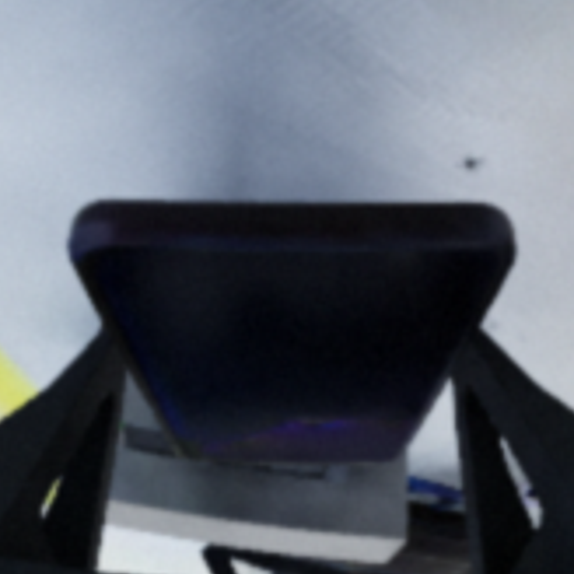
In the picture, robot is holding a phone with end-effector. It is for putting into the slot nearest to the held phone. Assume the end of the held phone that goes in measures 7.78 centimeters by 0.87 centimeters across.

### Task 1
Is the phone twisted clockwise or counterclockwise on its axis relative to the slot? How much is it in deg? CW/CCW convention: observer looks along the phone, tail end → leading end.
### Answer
counterclockwise, 5°
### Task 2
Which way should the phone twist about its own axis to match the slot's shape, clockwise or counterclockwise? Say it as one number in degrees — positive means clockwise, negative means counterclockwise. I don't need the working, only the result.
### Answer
5
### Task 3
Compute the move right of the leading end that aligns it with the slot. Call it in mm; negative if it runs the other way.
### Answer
-20.9
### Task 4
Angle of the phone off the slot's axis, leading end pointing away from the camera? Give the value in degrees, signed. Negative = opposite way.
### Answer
12
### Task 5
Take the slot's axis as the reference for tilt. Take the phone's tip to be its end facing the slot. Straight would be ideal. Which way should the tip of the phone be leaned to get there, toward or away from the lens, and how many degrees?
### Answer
Toward the lens, 12°
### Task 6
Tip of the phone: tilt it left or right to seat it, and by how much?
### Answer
Left by 6°
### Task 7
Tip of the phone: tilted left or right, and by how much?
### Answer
Right by 6°
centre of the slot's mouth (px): [227, 453]
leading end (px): [288, 454]
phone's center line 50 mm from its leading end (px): [289, 415]
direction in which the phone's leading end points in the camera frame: [0.02, 0.62, 0.79]
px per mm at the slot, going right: 2.8
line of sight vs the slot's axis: 24°
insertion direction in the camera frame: [-0.13, 0.74, 0.66]
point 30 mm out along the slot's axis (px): [235, 419]
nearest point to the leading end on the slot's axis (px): [229, 442]
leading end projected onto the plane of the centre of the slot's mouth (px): [284, 465]
